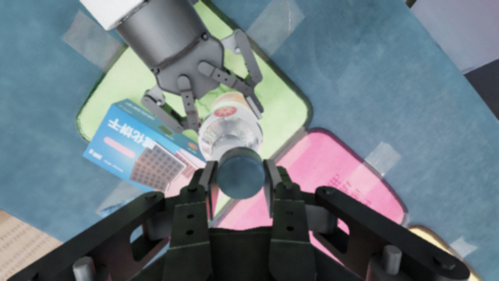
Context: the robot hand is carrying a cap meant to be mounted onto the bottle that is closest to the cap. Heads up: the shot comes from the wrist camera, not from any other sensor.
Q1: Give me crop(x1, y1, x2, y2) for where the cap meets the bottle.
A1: crop(190, 110, 300, 220)
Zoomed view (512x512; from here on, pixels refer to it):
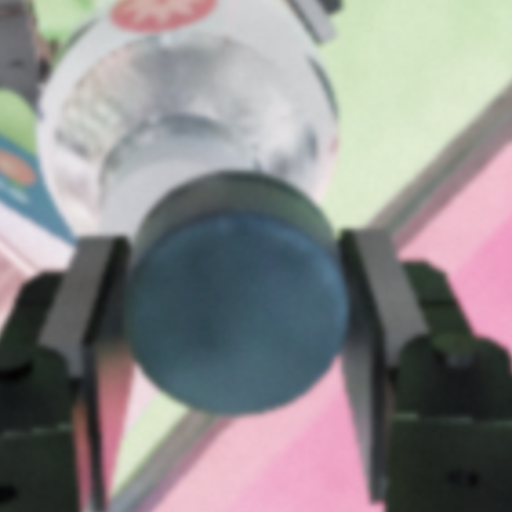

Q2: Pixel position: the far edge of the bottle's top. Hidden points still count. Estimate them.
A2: [174, 309]

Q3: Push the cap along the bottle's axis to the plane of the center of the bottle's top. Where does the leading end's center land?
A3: [234, 216]

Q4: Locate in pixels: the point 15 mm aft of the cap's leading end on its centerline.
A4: [235, 313]

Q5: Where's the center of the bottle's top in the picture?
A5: [177, 236]

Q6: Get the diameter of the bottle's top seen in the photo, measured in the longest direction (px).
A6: 158 px

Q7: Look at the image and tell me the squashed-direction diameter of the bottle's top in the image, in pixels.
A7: 147 px

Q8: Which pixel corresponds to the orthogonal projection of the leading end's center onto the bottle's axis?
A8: [171, 291]

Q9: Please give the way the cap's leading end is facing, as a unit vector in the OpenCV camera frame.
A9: [-0.04, -0.29, 0.95]

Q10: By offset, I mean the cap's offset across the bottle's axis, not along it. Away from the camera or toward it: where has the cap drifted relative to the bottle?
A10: Toward it

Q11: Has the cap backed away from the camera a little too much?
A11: No

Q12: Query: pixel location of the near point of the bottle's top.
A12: [180, 160]

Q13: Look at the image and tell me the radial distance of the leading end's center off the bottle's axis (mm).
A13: 10.3 mm
